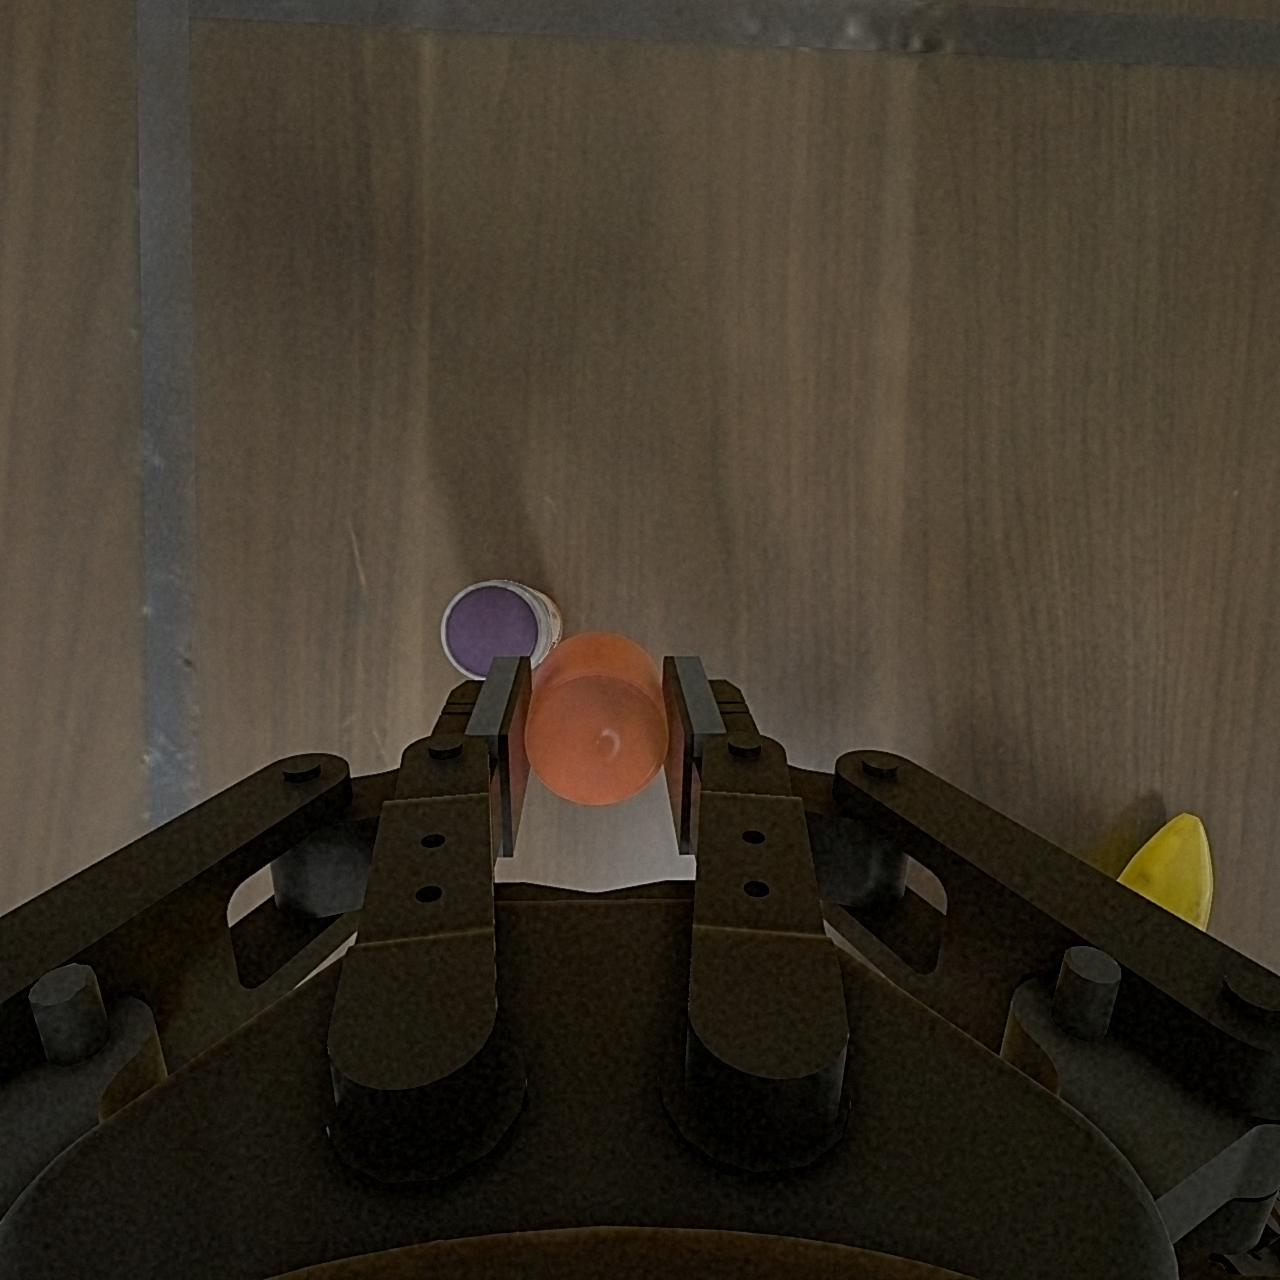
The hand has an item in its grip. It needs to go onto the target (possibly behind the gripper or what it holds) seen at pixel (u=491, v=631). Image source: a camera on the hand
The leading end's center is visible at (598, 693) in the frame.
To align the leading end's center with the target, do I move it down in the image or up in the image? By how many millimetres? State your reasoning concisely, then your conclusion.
Leading end at (598, 693), target at (491, 631)
Gap along the axis ≈ 30.5 mm
Pushed straight on, it lands at (597, 681)
Its miss has a component of 50.0 px down in the image
Scale that way ≈ 4.05 px/mm
Offset = 50.0 / 4.05 = 12.3 mm
Answer: 12.3 mm up

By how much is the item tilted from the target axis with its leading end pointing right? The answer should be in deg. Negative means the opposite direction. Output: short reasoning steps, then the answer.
Leading end at (598, 693)
20 mm back along its center line: (597, 731)
If it were straight, that would be at (598, 704)
The difference has a component of 1.0 px left
At about 5.39 px/mm, that's 1.0 / 5.39 = 0.2 mm
Its rear end leans asin(0.2 / 20) = 1° that way, so its leading end points right
Answer: 1

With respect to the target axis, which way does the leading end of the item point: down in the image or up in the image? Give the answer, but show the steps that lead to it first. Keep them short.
Leading end at (598, 693)
20 mm back along its center line: (597, 731)
If it were straight, that would be at (598, 704)
The difference has a component of 27.7 px down in the image
At about 5.37 px/mm, that's 27.7 / 5.37 = 5.2 mm
Its rear end leans asin(5.2 / 20) = 15° that way, so its leading end points up in the image
Answer: Up

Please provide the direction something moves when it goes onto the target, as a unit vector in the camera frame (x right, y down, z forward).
[-0.05, -0.03, 1.00]

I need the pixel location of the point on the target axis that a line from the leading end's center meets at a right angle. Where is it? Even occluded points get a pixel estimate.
(472, 635)
